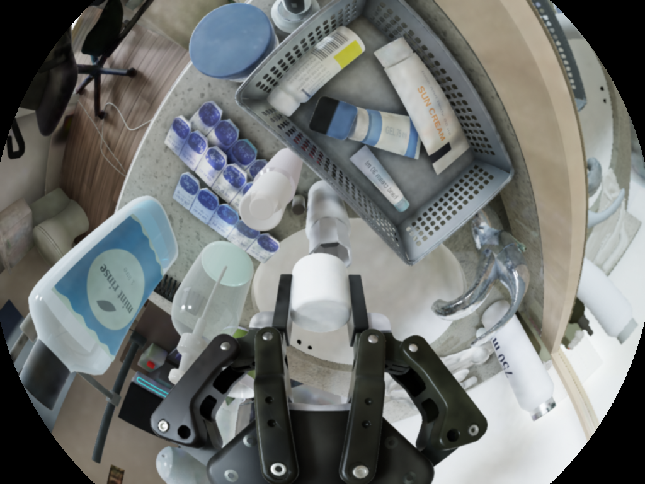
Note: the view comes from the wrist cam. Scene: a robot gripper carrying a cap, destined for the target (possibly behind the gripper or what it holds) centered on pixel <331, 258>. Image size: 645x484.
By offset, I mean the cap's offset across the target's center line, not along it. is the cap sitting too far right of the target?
no

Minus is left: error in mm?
-7.5 mm

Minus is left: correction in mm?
7.5 mm

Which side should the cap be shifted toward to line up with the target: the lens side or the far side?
the lens side

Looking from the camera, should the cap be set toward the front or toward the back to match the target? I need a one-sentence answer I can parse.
It should be set toward the front.

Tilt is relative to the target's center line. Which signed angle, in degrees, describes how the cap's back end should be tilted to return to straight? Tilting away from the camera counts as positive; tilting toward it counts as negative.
-4°

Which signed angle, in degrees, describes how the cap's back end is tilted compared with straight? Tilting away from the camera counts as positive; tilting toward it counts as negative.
+4°
